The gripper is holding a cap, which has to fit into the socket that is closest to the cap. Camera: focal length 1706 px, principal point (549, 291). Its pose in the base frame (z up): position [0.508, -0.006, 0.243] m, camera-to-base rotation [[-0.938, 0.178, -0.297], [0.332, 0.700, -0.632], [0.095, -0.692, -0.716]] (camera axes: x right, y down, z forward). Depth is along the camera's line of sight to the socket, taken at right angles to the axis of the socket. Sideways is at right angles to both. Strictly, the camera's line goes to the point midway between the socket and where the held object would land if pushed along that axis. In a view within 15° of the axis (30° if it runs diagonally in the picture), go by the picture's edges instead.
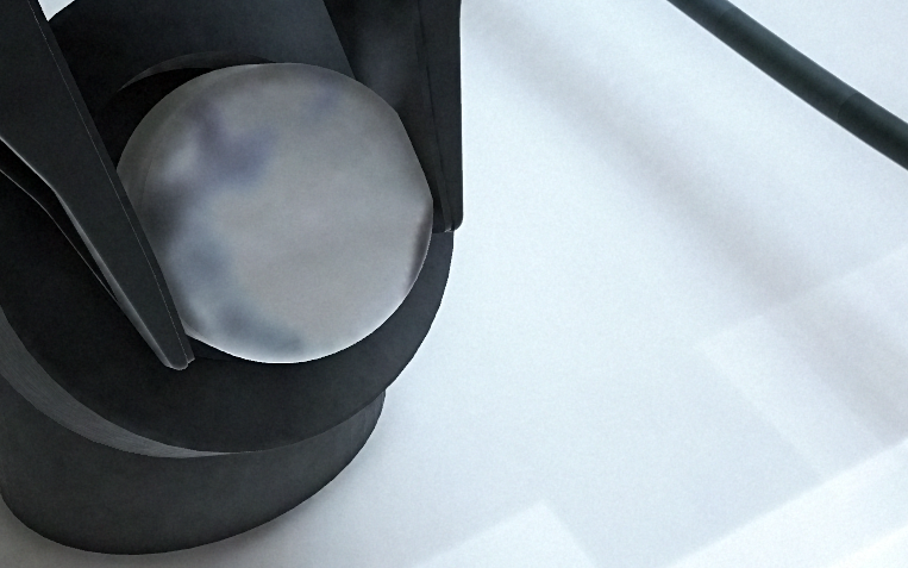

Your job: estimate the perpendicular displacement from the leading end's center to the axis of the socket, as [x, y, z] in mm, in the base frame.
[0.4, -1.5, 1.4]
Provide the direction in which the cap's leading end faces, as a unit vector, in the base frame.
[0.13, -0.79, -0.60]
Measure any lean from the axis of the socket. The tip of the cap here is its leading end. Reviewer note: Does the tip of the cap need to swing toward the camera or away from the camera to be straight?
The tip needs to swing 8° toward the camera.
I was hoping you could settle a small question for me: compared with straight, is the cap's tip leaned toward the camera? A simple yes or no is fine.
No
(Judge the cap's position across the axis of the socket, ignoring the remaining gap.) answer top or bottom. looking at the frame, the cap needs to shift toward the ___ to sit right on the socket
top
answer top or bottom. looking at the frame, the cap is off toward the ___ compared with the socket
bottom
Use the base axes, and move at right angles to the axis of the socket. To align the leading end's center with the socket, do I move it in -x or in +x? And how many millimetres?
0 mm
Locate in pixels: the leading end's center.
(256, 207)
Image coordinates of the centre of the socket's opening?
(231, 203)
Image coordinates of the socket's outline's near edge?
(90, 273)
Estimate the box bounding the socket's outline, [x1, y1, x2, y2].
[71, 51, 378, 359]
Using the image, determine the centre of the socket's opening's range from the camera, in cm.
25.9 cm
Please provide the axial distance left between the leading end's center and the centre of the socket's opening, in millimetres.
9
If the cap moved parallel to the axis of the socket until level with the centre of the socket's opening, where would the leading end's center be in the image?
(237, 217)
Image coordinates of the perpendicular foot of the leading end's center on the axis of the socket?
(251, 194)
